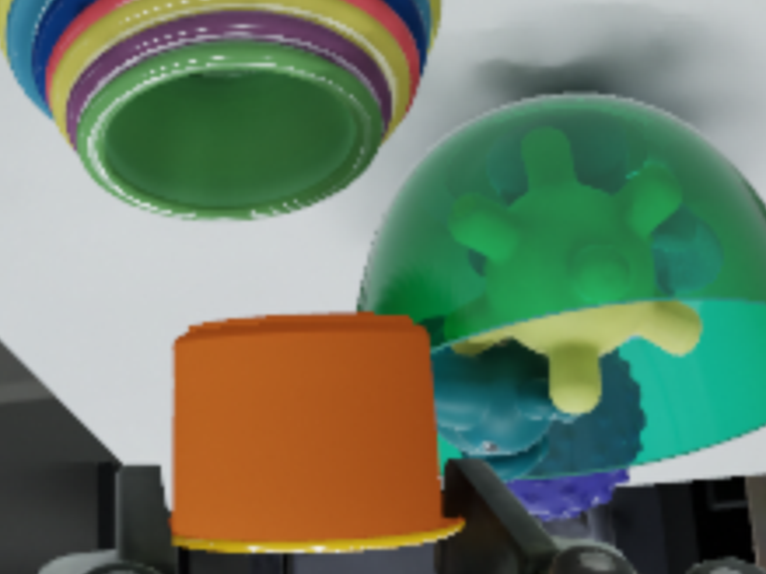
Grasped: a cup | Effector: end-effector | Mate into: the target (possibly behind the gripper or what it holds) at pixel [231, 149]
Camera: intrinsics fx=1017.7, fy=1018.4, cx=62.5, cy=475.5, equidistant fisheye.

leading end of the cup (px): (299, 323)
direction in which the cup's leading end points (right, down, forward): [-0.04, -1.00, -0.06]
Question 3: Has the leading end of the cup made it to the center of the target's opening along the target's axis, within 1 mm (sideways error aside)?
no
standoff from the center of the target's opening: 35.1 mm
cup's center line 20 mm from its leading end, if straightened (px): (308, 440)
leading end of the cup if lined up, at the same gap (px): (243, 328)
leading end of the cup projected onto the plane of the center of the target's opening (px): (282, 144)
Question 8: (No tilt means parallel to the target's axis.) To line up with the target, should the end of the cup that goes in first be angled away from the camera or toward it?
away
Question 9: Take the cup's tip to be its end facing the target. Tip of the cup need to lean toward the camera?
No
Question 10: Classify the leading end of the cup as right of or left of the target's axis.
right
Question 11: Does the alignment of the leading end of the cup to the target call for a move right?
no
